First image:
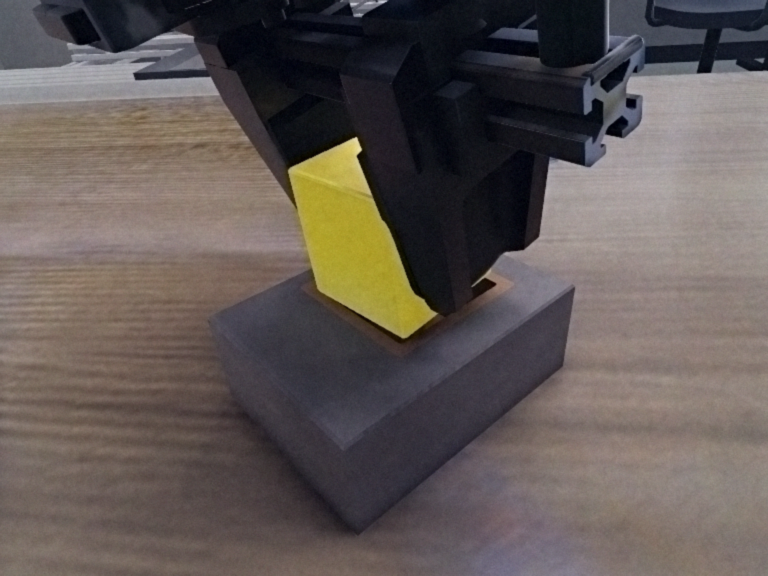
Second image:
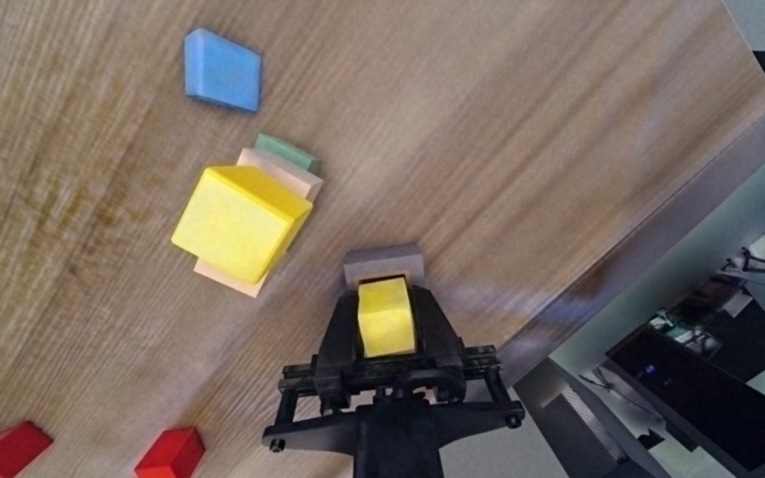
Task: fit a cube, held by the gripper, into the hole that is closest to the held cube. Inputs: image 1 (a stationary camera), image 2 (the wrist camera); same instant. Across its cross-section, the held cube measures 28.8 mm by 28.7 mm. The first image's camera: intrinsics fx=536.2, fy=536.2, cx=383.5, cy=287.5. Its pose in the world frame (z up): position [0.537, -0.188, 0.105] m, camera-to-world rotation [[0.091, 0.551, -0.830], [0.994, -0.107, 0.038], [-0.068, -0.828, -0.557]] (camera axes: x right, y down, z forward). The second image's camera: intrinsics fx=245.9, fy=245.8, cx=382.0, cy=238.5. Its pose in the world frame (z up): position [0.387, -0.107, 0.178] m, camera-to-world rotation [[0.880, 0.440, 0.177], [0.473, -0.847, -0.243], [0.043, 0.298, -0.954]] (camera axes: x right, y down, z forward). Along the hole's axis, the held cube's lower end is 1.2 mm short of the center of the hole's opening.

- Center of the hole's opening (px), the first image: (405, 285)
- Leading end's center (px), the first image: (403, 282)
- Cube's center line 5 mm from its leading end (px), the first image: (401, 264)
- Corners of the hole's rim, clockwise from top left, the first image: (315, 286), (408, 240), (498, 283), (400, 344)
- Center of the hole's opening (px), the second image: (384, 297)
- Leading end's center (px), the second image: (385, 299)
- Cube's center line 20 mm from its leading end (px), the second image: (386, 319)
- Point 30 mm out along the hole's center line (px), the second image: (387, 326)
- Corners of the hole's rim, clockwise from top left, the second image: (358, 280), (405, 273), (409, 314), (365, 320)
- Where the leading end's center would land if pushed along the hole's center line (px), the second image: (385, 298)
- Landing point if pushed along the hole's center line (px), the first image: (403, 286)
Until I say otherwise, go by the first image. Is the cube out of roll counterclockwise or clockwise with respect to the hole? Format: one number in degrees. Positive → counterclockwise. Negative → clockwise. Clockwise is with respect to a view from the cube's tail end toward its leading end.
3
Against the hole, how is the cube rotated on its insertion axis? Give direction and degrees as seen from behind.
Anticlockwise 3°
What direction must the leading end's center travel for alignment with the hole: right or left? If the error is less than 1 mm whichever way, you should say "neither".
neither
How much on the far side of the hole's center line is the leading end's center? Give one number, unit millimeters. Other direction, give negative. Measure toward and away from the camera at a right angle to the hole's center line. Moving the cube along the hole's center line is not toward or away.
-0.6
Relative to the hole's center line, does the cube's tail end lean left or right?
Left
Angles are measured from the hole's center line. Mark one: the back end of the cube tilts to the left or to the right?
left
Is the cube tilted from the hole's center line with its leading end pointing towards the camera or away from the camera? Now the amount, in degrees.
2 degrees away
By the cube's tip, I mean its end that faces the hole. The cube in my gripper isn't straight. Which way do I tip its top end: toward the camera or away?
Away from the camera.
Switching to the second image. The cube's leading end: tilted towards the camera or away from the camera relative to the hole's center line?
Towards
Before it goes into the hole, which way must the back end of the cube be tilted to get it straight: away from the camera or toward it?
The back end must be tilted 4° toward the camera.
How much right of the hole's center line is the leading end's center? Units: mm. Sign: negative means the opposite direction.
0.2
